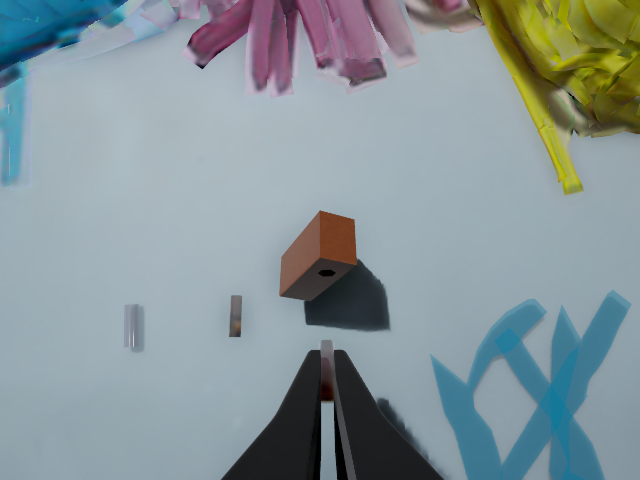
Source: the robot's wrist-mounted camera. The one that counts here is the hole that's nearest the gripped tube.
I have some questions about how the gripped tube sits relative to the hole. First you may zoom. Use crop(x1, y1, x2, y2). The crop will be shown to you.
crop(200, 240, 440, 480)
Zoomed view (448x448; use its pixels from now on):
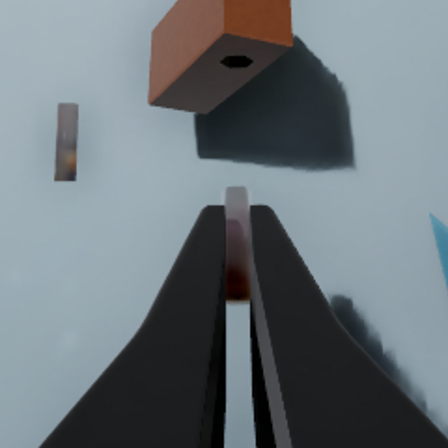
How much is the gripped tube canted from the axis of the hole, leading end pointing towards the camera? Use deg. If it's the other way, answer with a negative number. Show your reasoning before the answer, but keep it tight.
Leading end at (236,192)
10 mm back along its center line: (237,253)
If it were straight, that would be at (237,257)
The difference has a component of 2.4 px closer to the camera
At about 1.13 px/mm, that's 2.4 / 1.13 = 2.1 mm
Its tail end leans asin(2.1 / 10) = 12° that way, so its leading end points farther from the camera
=> -12
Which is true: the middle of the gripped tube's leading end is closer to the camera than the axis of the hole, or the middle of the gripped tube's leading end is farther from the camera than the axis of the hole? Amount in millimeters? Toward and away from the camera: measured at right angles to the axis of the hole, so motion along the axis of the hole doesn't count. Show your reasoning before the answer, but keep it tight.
Leading end at (236,192), hole at (236,61)
Gap along the axis ≈ 19.5 mm
Pushed straight in, it lands at (235,80)
Its miss has a component of 18.7 px farther from the camera
Scale that way ≈ 2.36 px/mm
Offset = 18.7 / 2.36 = 7.9 mm
=> 7.9 mm farther
